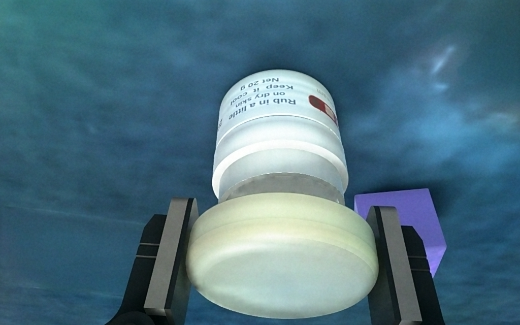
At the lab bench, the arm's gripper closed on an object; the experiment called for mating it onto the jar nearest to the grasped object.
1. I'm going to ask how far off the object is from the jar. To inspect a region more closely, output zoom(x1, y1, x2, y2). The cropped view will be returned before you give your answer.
zoom(120, 25, 420, 325)
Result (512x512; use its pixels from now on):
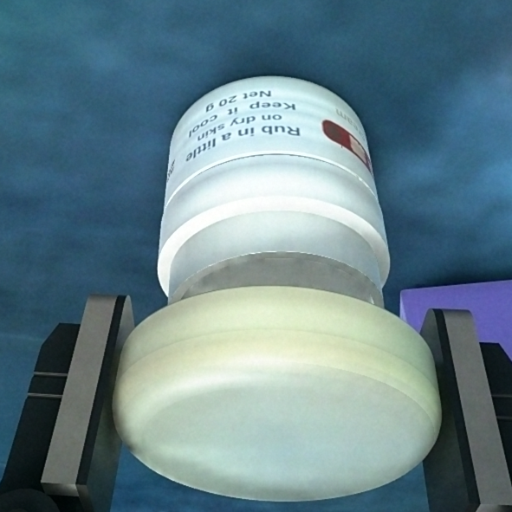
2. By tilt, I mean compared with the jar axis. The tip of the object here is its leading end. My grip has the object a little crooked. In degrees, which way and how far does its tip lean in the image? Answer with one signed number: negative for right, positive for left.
-3°
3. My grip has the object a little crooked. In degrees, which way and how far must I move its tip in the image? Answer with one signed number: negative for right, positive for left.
3°
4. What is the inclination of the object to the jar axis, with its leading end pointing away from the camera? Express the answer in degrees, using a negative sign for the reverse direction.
1
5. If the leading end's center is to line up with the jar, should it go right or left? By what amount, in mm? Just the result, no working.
Right, 0.4 mm
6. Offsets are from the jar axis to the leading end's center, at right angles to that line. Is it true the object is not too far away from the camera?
Yes
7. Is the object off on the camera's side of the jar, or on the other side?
the camera's side
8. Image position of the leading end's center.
[275, 374]
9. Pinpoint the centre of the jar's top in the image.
[275, 318]
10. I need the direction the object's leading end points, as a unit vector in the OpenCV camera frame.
[0.05, -0.76, 0.64]
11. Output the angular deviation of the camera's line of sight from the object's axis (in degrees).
61°
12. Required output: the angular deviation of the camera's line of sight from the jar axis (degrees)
57°
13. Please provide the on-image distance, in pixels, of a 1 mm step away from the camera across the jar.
2.7
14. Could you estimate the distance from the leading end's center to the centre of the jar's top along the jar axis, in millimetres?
18.0 mm
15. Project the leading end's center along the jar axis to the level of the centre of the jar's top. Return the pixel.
[272, 291]
